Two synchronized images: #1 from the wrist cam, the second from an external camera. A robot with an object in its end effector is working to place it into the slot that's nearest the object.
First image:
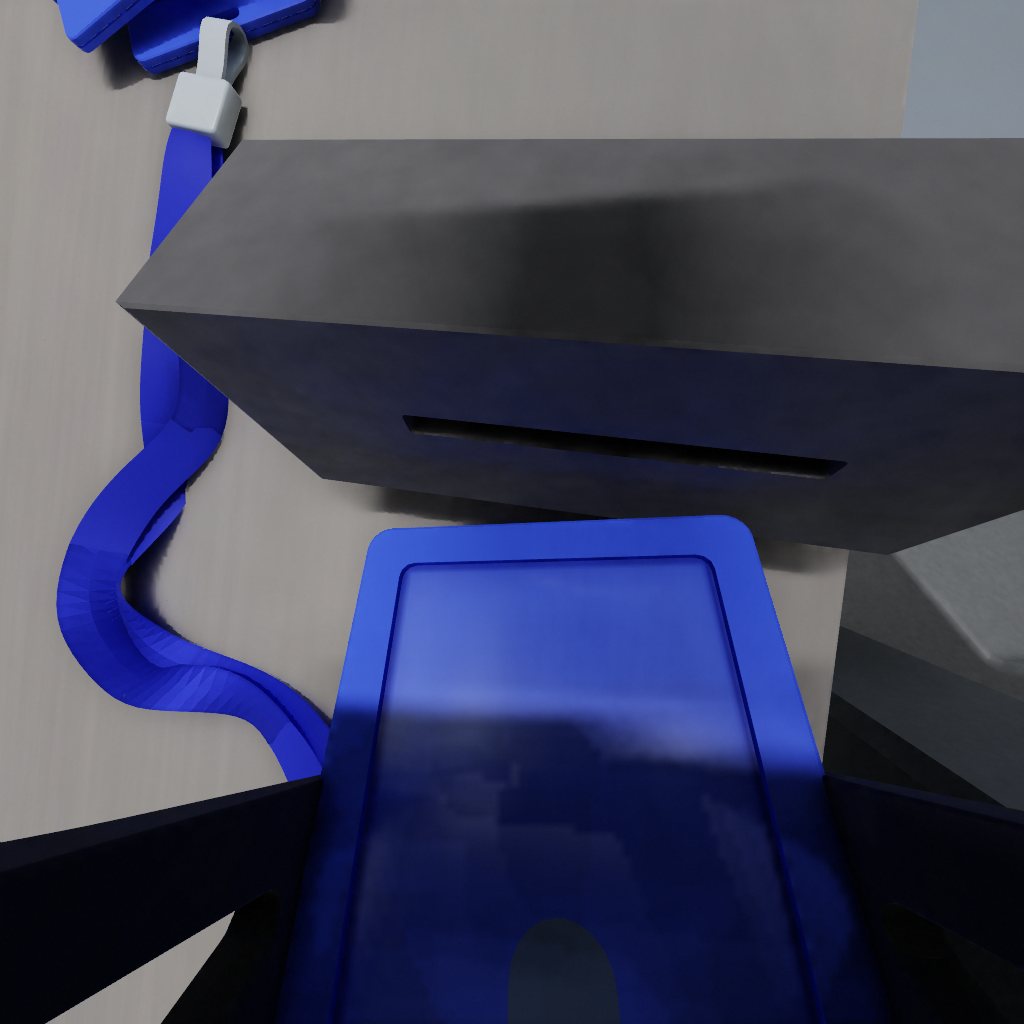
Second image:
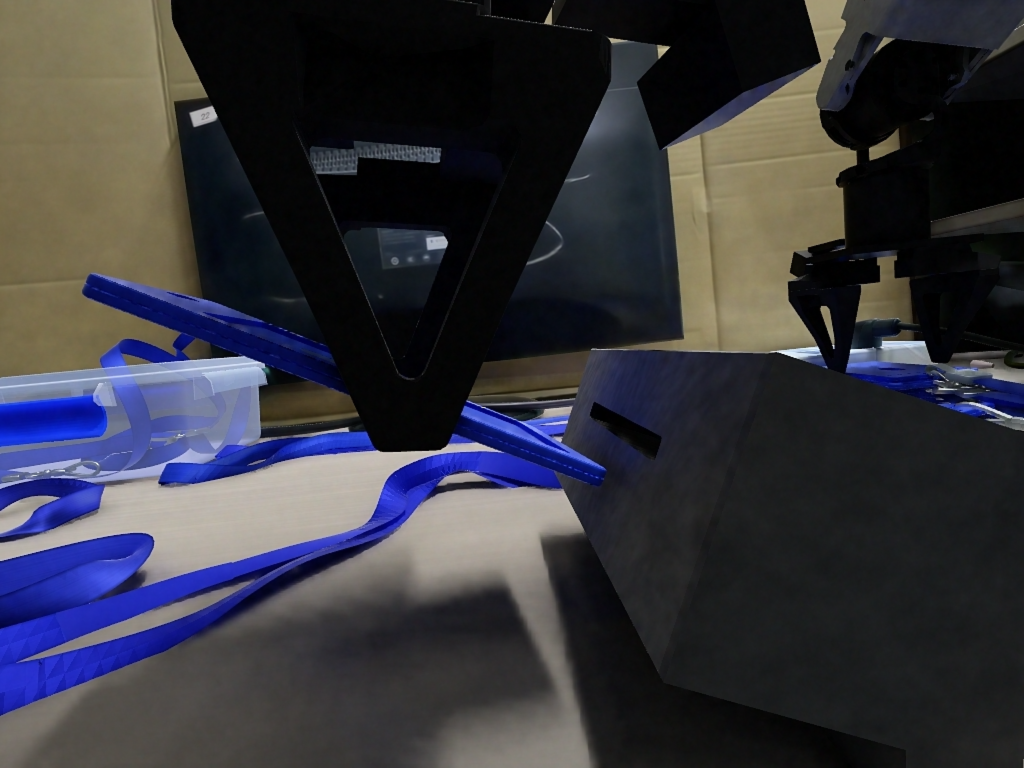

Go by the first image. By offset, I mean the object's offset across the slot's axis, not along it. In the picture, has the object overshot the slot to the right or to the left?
It has overshot to the left.
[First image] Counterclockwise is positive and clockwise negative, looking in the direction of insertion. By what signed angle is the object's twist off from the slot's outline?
+3°
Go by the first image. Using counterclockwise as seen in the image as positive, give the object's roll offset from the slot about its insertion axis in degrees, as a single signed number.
3
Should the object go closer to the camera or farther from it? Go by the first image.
Closer
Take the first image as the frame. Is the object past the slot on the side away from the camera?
Yes
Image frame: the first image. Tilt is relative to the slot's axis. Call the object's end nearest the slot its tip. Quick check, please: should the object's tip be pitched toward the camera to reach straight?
Yes
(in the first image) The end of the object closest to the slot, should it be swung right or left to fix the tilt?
It should be swung right.
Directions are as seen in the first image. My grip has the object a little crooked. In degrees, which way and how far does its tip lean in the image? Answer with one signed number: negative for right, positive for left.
10°
